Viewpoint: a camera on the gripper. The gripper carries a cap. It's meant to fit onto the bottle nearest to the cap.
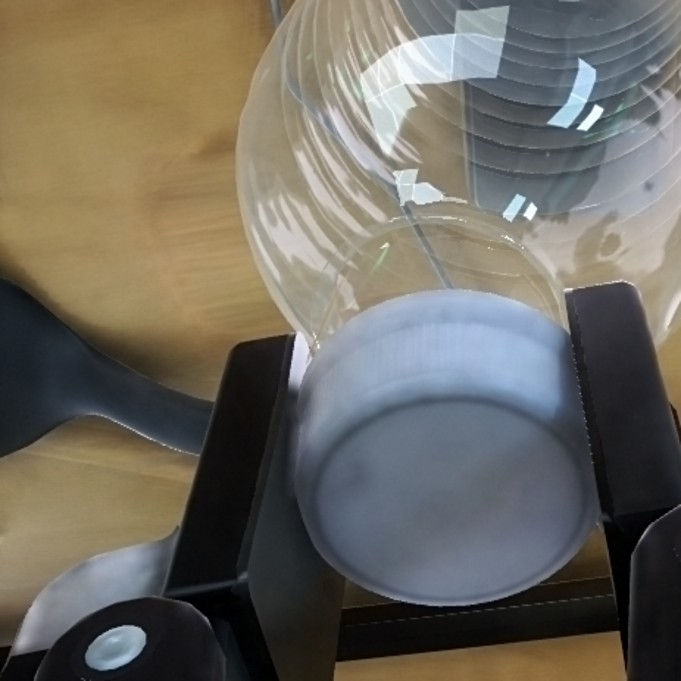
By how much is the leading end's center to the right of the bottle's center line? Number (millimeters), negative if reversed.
+2.6
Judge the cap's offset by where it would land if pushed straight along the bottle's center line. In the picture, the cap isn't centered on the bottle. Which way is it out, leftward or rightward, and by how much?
Rightward, 2.6 mm
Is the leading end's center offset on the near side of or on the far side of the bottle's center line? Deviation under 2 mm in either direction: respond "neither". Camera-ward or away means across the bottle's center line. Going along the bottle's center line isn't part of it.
neither
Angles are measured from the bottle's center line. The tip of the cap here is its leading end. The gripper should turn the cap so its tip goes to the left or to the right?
So the tip goes to the right.
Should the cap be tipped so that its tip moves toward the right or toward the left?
Its tip should move toward the right.
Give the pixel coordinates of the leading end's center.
(450, 414)
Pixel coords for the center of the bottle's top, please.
(442, 340)
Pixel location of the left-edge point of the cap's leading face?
(298, 392)
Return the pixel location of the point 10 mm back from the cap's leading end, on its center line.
(452, 486)
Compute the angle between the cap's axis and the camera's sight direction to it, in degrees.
39.1°
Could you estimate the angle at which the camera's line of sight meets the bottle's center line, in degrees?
35.6°
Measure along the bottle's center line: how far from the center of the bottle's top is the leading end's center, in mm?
12.4 mm
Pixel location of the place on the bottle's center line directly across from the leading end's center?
(422, 414)
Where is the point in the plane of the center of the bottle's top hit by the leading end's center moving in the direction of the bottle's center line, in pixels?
(468, 339)
